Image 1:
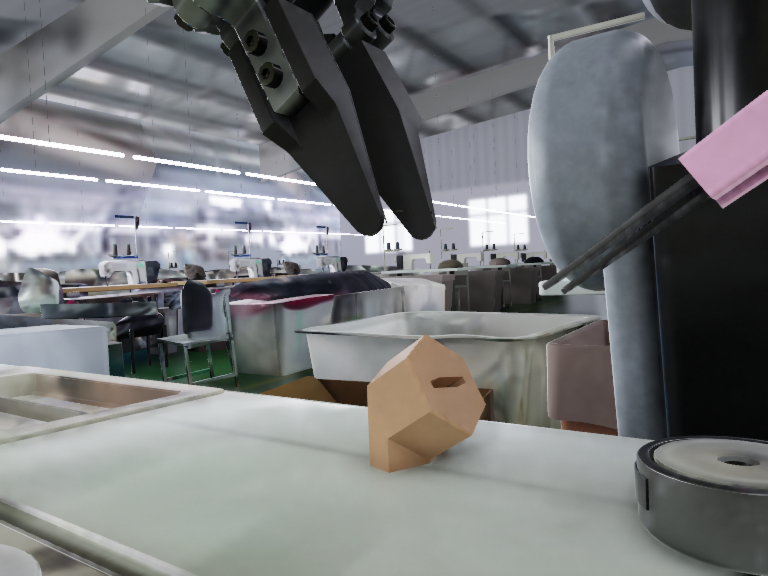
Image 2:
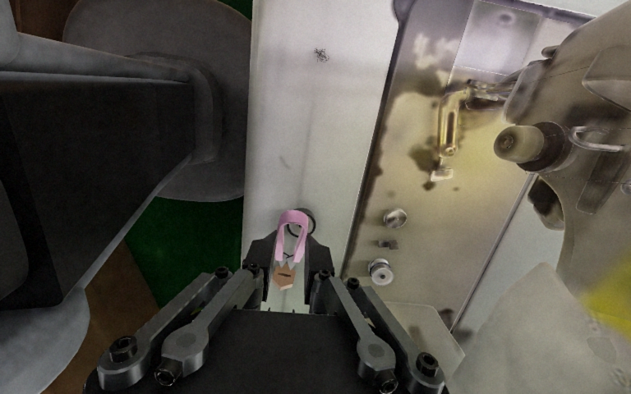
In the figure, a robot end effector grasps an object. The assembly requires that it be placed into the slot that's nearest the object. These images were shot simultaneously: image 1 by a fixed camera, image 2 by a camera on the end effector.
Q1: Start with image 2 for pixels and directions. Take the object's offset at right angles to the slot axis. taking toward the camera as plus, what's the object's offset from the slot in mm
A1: +4.2 mm
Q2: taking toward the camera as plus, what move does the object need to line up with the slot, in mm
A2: -4.2 mm
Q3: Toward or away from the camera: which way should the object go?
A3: Away from the camera
